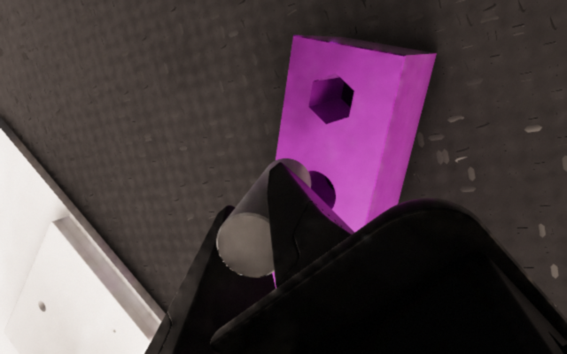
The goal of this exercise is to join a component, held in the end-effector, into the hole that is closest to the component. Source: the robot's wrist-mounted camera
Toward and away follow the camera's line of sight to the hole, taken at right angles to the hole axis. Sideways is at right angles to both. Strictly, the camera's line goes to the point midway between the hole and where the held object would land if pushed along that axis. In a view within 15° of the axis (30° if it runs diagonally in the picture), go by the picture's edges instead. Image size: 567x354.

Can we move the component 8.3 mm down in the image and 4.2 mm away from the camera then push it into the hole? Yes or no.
No. Swing the component's tail end 11.5° up in the image and 15.5° away from the camera, pivoting on its leading end. Then make that move, and slide it straight in.
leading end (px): [287, 181]
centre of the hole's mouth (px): [313, 194]
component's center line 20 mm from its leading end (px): [275, 202]
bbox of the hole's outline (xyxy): [292, 170, 335, 216]
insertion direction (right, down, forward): [0.49, -0.25, 0.84]
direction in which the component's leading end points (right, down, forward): [0.18, -0.29, 0.94]
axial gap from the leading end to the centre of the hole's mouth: 17.6 mm
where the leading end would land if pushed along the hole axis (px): [310, 169]
